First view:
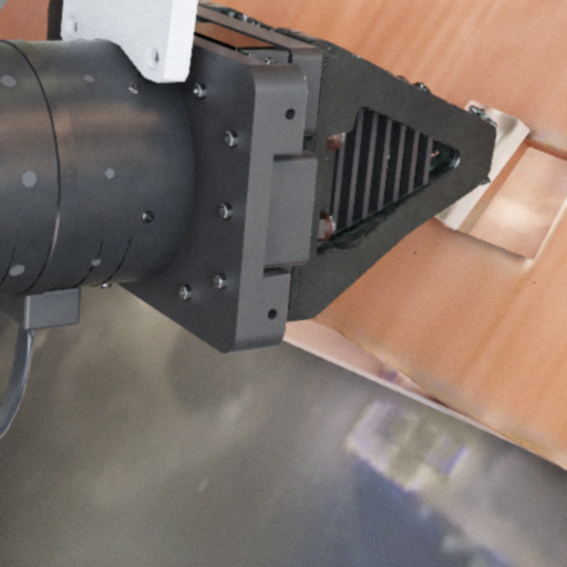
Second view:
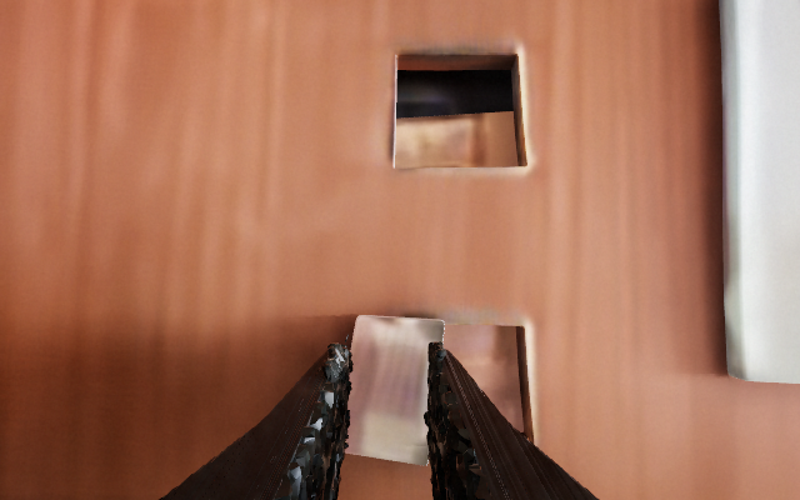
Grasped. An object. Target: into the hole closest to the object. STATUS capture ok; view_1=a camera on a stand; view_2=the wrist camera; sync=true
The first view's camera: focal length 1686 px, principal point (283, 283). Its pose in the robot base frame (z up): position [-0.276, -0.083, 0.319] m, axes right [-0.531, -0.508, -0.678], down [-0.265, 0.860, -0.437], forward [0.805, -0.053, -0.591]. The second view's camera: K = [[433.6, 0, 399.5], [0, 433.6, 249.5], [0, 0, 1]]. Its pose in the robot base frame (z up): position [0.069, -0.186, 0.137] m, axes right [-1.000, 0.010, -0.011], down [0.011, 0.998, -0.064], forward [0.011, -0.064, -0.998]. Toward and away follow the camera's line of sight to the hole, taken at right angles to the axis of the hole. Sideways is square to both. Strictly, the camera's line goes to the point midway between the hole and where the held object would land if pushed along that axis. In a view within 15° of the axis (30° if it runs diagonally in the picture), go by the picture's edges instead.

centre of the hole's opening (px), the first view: (516, 191)
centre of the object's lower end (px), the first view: (470, 167)
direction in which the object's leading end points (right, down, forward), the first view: [0.65, 0.45, 0.61]
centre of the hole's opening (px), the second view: (459, 383)
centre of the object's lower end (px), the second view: (389, 381)
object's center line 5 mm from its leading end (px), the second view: (389, 385)
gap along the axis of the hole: 3.2 mm
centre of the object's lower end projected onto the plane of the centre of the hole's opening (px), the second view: (390, 378)
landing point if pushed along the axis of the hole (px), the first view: (478, 173)

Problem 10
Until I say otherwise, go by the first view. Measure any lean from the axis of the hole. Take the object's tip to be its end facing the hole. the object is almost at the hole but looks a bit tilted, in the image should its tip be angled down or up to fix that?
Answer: its tip should be angled up.

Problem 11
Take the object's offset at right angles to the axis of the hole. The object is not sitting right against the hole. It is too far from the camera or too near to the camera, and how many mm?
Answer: Too far from the camera, by 17.4 mm.

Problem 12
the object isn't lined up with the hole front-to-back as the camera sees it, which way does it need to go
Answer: forward, toward the camera
